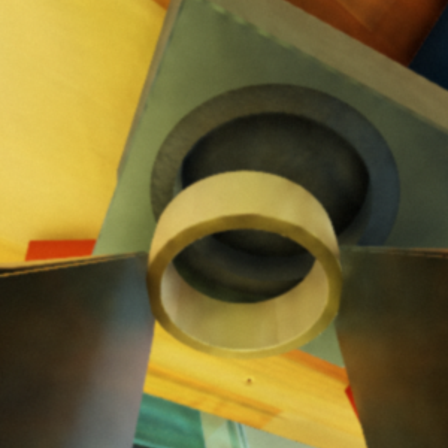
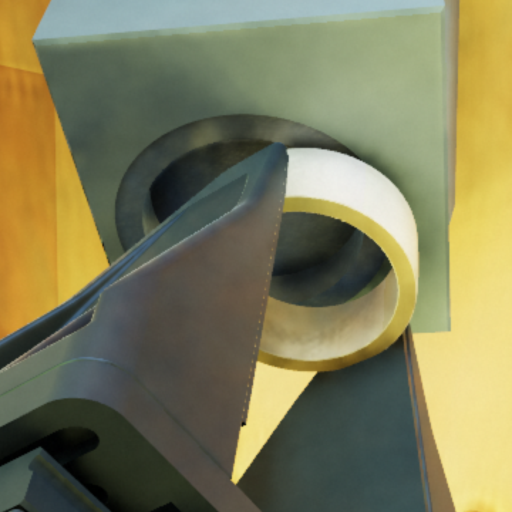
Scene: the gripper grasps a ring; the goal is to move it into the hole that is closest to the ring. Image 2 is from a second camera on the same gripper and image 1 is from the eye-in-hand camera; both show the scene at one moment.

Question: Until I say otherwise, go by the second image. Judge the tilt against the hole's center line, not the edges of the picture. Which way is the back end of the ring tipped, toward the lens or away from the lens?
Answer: Toward the lens

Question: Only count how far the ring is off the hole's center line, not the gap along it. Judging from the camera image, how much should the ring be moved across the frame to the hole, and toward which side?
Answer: 11 mm toward the left

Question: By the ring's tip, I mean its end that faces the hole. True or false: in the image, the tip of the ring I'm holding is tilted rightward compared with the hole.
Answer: True

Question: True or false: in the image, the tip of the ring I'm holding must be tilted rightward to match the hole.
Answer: False

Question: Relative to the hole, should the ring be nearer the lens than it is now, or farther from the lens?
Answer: Farther
